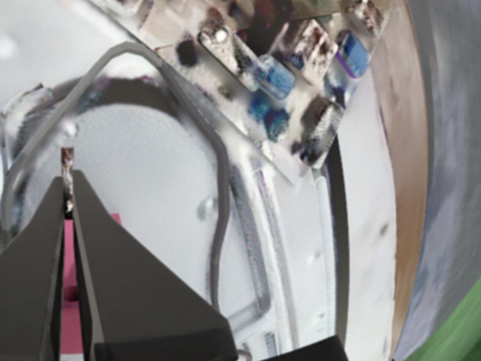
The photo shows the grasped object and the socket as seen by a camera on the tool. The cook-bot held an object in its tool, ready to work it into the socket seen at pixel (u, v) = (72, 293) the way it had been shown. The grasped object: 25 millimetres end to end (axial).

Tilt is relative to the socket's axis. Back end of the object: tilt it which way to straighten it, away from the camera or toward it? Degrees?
Toward the camera, 6°

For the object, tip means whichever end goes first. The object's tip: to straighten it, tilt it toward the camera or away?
Away, by 6°.

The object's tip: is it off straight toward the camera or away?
Toward, by 6°.

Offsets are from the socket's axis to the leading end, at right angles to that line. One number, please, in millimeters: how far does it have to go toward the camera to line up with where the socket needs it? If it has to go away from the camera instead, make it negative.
+8 mm

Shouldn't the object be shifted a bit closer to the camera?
Yes

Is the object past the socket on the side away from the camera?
Yes
